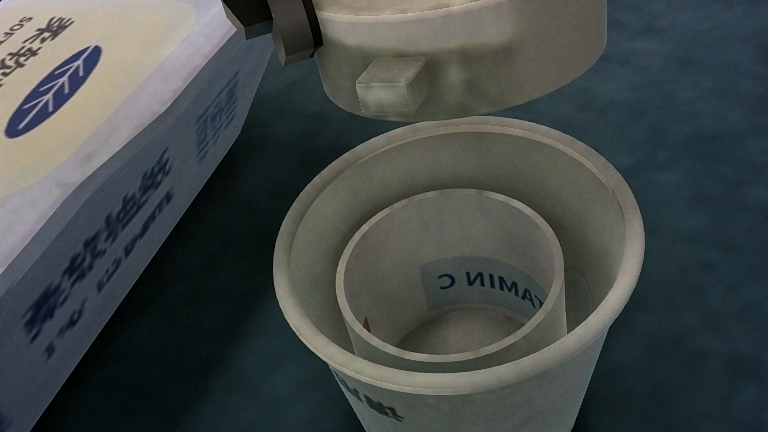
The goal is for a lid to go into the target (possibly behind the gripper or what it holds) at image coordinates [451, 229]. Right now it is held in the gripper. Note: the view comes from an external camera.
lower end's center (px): (461, 55)
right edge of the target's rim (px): (623, 203)
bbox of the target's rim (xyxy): [285, 122, 626, 370]
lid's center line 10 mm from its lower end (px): (452, 4)
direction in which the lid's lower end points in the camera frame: [0.20, 0.82, 0.53]
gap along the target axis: 0.0289 m
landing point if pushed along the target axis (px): (476, 169)

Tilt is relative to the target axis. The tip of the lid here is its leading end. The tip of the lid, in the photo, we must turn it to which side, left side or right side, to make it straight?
left

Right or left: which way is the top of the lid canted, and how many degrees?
Left, 2 degrees

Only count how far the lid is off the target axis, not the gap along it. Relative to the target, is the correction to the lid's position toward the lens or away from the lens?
Toward the lens

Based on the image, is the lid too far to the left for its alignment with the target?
No

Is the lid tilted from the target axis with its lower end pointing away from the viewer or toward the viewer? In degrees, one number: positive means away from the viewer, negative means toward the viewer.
-12

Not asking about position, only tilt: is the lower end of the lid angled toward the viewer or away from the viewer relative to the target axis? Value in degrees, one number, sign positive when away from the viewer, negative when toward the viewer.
-12
